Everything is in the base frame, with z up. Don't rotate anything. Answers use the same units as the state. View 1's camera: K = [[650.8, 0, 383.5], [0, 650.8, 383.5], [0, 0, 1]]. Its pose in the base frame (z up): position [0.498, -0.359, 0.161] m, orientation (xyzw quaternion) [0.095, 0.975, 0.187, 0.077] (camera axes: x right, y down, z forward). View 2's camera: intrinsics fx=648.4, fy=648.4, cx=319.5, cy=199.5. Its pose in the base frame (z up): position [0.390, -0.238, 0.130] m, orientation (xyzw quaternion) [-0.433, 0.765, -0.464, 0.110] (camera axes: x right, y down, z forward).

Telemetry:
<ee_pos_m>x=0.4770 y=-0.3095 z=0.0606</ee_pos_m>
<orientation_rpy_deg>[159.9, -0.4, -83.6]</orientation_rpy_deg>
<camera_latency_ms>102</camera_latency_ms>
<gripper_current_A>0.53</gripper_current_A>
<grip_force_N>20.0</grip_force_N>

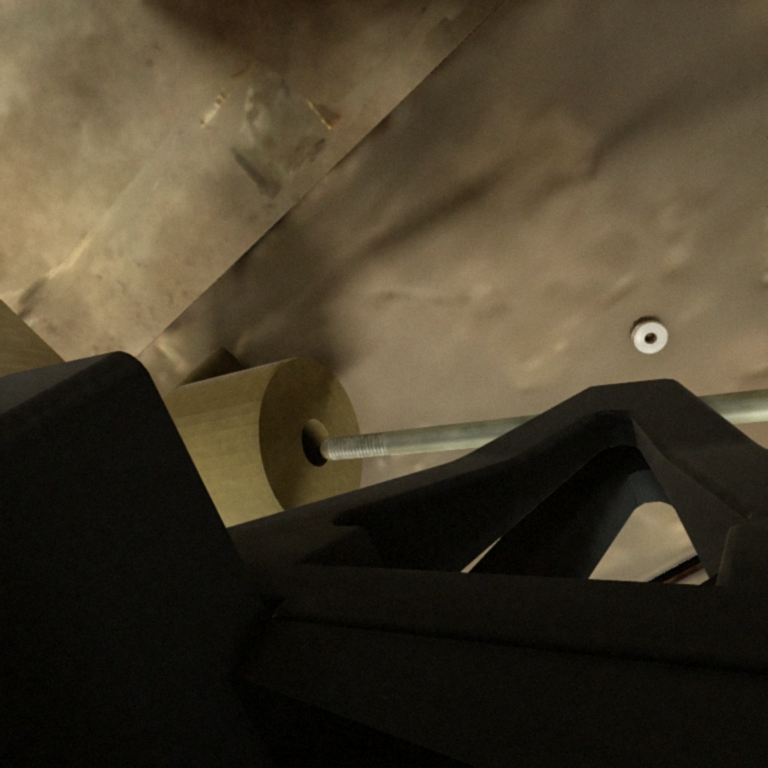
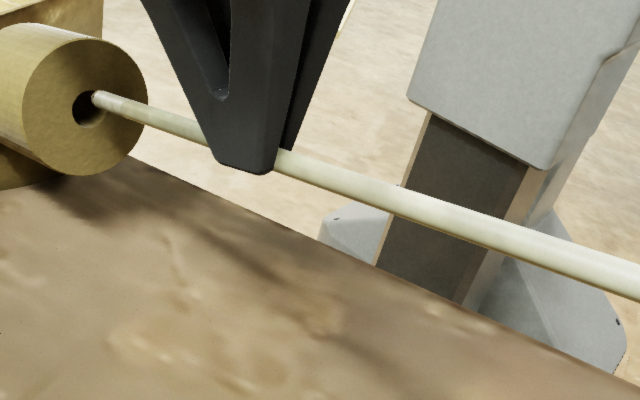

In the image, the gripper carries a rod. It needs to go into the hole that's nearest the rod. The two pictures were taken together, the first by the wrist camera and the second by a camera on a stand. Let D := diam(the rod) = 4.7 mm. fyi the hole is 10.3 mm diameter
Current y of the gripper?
-0.3095
